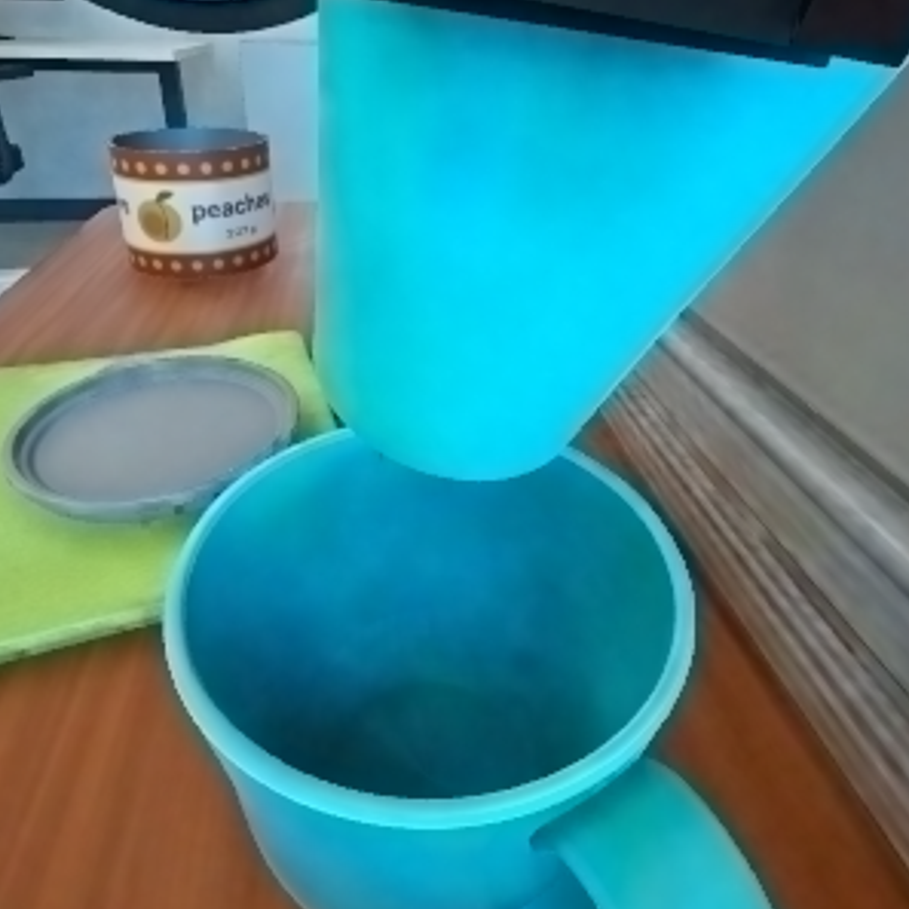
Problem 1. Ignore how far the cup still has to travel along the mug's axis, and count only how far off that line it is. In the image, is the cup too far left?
No
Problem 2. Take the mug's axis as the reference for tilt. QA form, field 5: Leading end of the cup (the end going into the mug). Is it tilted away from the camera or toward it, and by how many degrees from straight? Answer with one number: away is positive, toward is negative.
17°
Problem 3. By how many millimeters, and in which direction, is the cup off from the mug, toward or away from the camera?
5.7 mm away from the camera
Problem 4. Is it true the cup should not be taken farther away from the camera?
Yes
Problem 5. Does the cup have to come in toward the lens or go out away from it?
in
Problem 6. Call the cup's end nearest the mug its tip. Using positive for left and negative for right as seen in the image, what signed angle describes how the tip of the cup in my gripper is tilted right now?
14°
